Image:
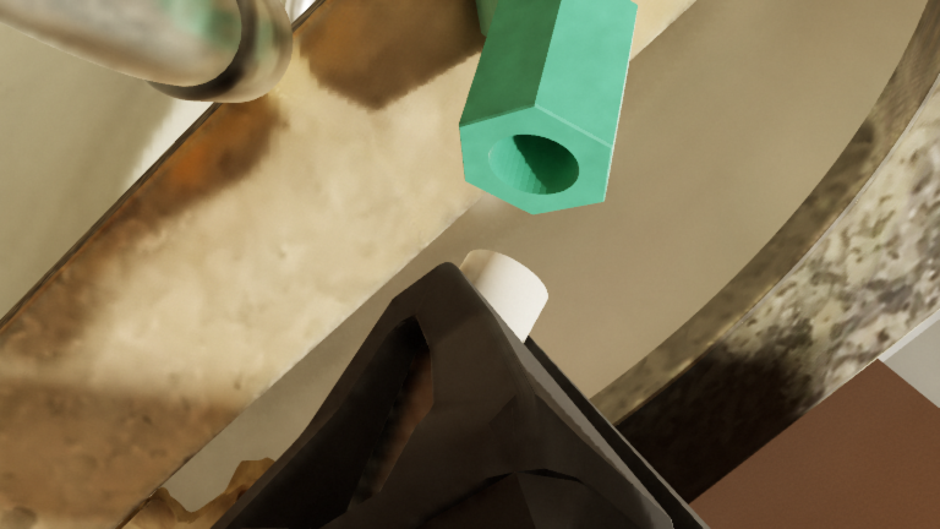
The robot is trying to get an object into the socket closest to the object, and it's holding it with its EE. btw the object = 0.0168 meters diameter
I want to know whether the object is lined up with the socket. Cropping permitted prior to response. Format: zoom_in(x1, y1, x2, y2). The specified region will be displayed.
zoom_in(280, 20, 720, 460)
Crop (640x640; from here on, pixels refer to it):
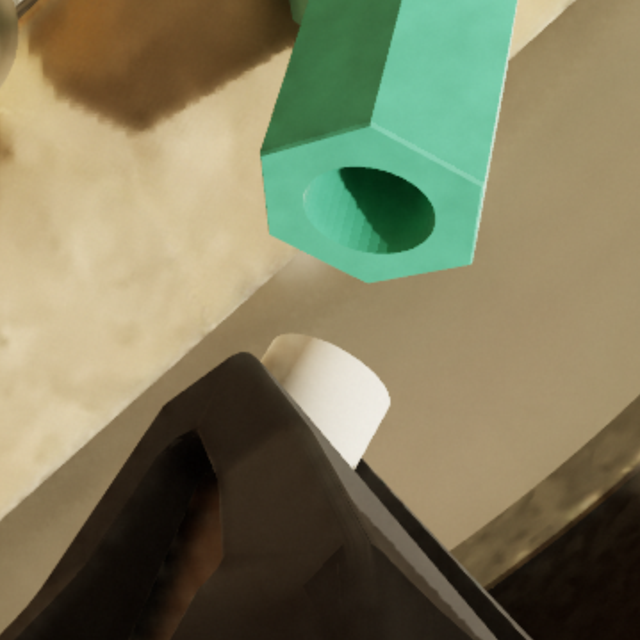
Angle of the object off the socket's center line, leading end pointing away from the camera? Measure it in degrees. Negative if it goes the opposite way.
-5
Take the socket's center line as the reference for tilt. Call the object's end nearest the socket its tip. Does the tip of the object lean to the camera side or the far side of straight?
It leans to the camera side, by 5°.
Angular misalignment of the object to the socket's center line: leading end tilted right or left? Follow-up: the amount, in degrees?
15 degrees right
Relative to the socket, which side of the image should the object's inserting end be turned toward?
Left
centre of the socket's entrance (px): [368, 212]
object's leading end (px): [329, 375]
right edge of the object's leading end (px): [389, 406]
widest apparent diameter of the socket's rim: 134 px
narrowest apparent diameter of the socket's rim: 83 px
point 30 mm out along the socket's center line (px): [323, 395]
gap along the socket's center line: 27.0 mm
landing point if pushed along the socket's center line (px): [370, 211]
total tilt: 16 degrees
